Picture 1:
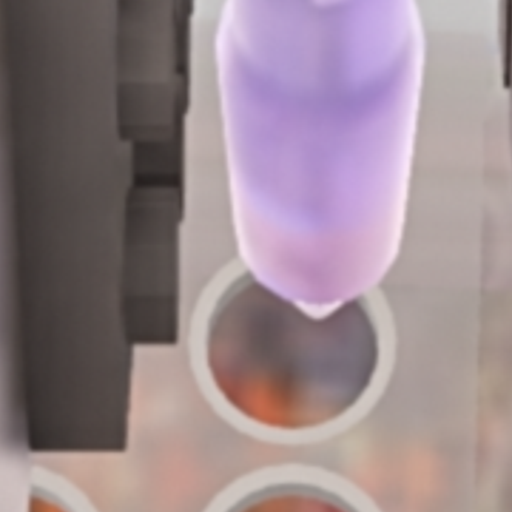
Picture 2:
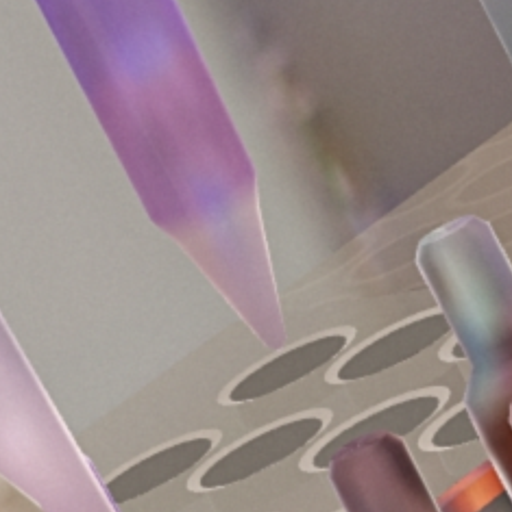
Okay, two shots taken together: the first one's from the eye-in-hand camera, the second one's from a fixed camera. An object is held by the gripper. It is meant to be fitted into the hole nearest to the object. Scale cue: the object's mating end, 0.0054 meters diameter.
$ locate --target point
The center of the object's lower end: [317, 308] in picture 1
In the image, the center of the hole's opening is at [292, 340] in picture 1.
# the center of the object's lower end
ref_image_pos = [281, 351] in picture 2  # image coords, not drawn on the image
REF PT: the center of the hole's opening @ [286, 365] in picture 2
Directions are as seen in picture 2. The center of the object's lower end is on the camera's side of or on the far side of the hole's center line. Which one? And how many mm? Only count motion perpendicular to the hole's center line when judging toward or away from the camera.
2.6 mm to the far side
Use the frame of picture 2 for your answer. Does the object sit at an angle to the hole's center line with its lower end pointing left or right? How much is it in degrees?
1 degree left
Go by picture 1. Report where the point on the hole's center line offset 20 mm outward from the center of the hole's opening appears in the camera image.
[287, 227]
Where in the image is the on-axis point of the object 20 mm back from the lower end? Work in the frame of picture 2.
[182, 154]
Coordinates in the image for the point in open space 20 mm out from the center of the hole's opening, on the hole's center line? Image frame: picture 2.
[182, 168]
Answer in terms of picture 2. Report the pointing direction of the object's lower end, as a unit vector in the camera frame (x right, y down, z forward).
[0.45, 0.86, 0.23]
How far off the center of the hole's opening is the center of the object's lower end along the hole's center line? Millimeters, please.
0.7 mm
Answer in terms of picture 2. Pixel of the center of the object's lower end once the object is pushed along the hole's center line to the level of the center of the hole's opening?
[284, 358]
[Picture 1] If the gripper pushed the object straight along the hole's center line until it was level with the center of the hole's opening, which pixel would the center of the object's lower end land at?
[317, 312]
